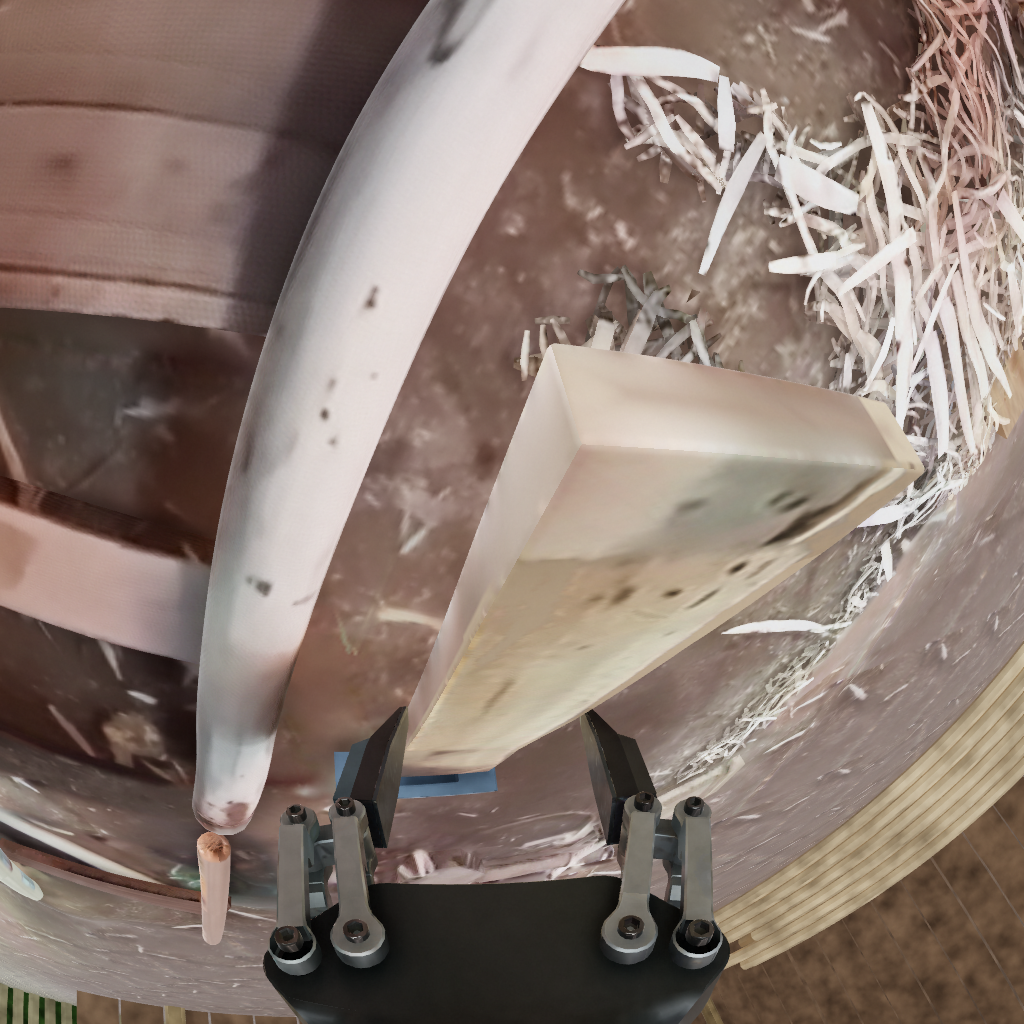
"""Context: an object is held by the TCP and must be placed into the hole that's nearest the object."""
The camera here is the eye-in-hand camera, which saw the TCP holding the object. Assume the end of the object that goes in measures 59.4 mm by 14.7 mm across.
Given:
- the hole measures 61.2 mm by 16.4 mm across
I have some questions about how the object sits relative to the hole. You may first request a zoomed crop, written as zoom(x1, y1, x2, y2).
zoom(300, 600, 570, 870)
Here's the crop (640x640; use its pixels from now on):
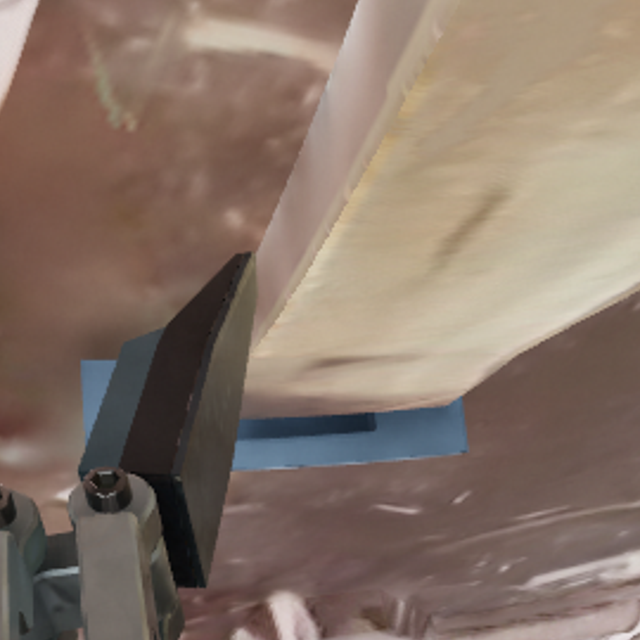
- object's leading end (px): (335, 389)
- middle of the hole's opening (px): (261, 409)
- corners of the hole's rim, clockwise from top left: (145, 383), (370, 374), (376, 431), (149, 443)
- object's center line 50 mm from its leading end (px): (364, 364)
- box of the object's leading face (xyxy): [221, 355, 448, 420]
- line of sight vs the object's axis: 10°
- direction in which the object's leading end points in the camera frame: [-0.25, 0.55, 0.80]
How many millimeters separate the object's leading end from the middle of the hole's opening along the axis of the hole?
Can't tell exactly from nearly end-on: about 3 to 40 mm. A side view would settle it.
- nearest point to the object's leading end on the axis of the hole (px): (264, 406)
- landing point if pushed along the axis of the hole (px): (330, 393)
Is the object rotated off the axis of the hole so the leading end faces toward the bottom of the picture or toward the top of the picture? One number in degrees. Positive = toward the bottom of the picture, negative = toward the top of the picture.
2
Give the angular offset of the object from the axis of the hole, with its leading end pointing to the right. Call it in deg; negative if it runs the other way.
-1
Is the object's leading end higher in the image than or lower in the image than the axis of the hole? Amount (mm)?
higher, 6.0 mm
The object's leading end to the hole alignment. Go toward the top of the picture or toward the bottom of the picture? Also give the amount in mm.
down, 6.0 mm
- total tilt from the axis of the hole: 2°
